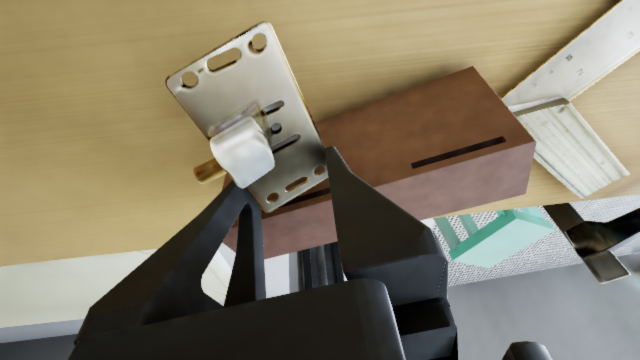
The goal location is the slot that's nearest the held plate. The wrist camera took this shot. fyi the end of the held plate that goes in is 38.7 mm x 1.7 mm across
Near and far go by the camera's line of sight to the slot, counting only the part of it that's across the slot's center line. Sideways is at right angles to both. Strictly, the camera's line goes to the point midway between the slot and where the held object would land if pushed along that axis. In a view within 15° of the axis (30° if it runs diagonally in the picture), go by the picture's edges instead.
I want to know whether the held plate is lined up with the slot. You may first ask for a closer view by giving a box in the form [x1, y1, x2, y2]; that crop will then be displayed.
[130, 30, 390, 290]
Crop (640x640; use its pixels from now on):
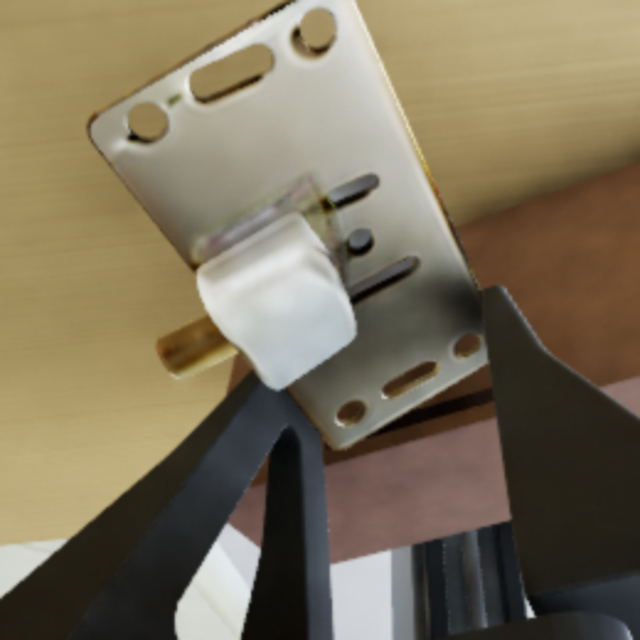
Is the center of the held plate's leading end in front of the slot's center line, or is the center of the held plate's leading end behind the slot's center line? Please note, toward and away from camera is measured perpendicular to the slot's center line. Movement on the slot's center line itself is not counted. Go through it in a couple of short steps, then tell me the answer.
Leading end at (420, 403), slot at (410, 418)
Gap along the axis ≈ 10.0 mm
Pushed straight in, it lands at (440, 432)
Its miss has a component of 28.6 px toward the viewer
Scale that way ≈ 3.52 px/mm
Offset = 28.6 / 3.52 = 8.1 mm
=> In front
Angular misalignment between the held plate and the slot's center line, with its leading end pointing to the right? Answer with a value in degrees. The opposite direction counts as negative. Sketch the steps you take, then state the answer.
Leading end at (420, 403)
50 mm back along its center line: (300, 191)
If it were straight, that would be at (279, 203)
The difference has a component of 24.2 px to the right
At about 6.91 px/mm, that's 24.2 / 6.91 = 3.5 mm
Its back end leans asin(3.5 / 50) = 4° that way, so its leading end points to the left
=> -4
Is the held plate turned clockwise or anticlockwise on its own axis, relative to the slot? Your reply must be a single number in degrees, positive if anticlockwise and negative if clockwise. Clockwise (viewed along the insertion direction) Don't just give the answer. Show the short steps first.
Across its leading end, its midline runs from (338, 450) to (500, 357)
Matched to the slot, that would run from (334, 424) to (510, 381)
So it's rolled about 22° anticlockwise
=> 22
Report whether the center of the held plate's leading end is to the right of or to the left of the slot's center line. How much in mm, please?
Right, 3.3 mm
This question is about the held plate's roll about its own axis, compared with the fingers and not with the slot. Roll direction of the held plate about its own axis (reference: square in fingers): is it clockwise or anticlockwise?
Anticlockwise
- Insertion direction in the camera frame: [0.36, 0.61, 0.70]
